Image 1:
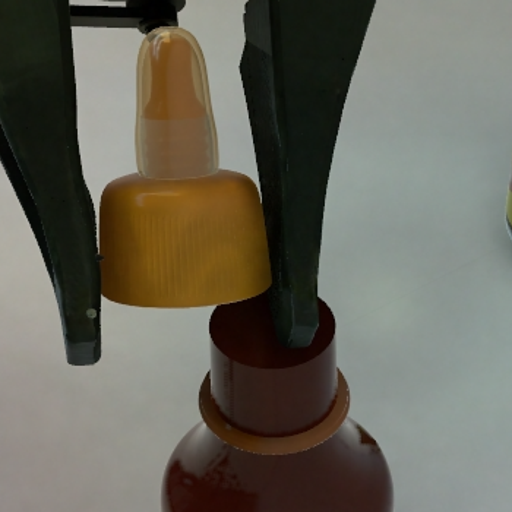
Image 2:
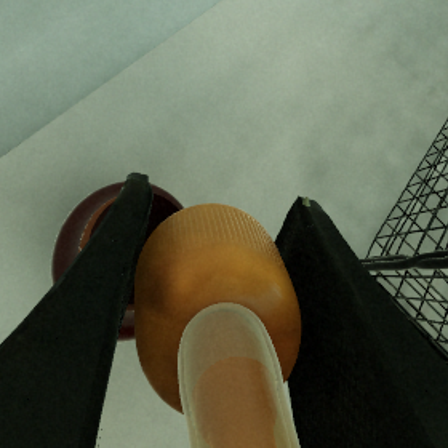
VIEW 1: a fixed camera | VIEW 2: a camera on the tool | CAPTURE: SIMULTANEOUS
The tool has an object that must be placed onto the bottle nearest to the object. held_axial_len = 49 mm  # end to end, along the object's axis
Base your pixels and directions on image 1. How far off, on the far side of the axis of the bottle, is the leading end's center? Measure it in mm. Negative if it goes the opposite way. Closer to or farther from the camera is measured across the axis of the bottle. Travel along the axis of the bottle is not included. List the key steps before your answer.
Leading end at (186, 287), bottle at (272, 325)
Gap along the axis ≈ 7.6 mm
Pushed straight on, it lands at (188, 317)
Its miss has a component of 10.5 px away from the camera
Scale that way ≈ 3.47 px/mm
Offset = 10.5 / 3.47 = 3.0 mm
=> +3.0

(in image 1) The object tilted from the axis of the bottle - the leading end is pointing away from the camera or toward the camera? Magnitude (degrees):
28° toward

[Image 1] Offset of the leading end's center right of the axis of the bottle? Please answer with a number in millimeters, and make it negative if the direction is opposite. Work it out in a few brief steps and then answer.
Leading end at (186, 287), bottle at (272, 325)
Gap along the axis ≈ 7.6 mm
Pushed straight on, it lands at (188, 317)
Its miss has a component of 84.5 px left
Scale that way ≈ 5.17 px/mm
Offset = 84.5 / 5.17 = 16.3 mm
=> -16.3

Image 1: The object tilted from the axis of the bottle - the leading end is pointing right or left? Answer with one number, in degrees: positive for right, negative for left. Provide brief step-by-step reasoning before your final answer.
Leading end at (186, 287)
30 mm back along its center line: (178, 131)
If it were straight, that would be at (179, 161)
The difference has a component of 2.3 px left
At about 5.52 px/mm, that's 2.3 / 5.52 = 0.4 mm
Its tail end leans asin(0.4 / 30) = 1° that way, so its leading end points right
=> +1
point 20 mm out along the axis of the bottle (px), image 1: (272, 245)
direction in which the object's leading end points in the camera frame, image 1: [0.02, 0.97, 0.24]
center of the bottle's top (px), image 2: (140, 244)
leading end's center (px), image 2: (209, 276)
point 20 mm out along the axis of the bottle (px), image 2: (148, 236)
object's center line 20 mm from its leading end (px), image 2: (221, 334)
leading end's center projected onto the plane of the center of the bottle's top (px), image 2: (201, 276)
